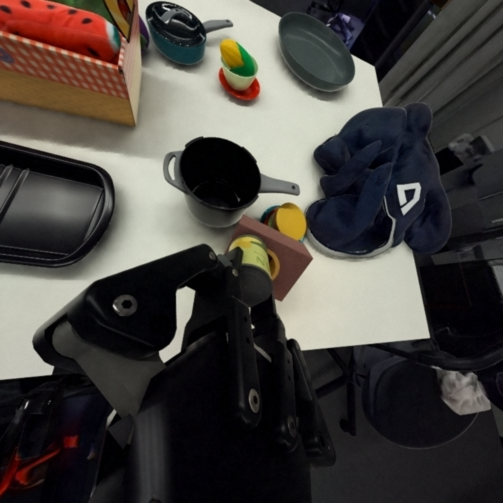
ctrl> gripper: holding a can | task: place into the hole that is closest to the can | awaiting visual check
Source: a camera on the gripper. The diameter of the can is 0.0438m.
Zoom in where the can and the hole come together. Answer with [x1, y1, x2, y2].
[160, 180, 300, 320]
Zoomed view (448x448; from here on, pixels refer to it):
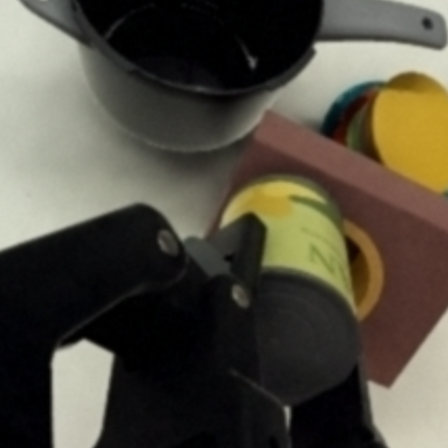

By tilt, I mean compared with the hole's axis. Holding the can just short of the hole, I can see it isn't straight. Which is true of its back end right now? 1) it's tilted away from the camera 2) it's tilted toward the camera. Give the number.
1

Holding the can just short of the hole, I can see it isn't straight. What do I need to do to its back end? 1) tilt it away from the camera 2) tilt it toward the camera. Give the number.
2

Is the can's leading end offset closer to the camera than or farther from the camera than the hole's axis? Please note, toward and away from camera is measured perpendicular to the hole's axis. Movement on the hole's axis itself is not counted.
closer

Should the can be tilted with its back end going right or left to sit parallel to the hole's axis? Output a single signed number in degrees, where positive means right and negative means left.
-2

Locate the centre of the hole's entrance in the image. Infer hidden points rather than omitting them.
[310, 278]

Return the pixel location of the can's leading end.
[282, 231]

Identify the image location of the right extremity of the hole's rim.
[369, 283]

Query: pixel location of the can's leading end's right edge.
[343, 235]

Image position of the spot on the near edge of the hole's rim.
[315, 224]

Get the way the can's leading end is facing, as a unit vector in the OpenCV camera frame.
[0.02, -0.46, 0.89]

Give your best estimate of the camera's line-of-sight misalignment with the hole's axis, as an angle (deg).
30

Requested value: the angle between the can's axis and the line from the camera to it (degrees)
28

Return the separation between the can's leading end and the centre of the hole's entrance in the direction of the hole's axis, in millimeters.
4.9

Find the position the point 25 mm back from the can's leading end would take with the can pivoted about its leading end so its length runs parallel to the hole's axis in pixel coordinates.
[276, 265]

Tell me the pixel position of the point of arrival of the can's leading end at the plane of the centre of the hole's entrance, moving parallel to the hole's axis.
[282, 225]

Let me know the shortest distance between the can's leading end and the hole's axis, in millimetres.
24.0
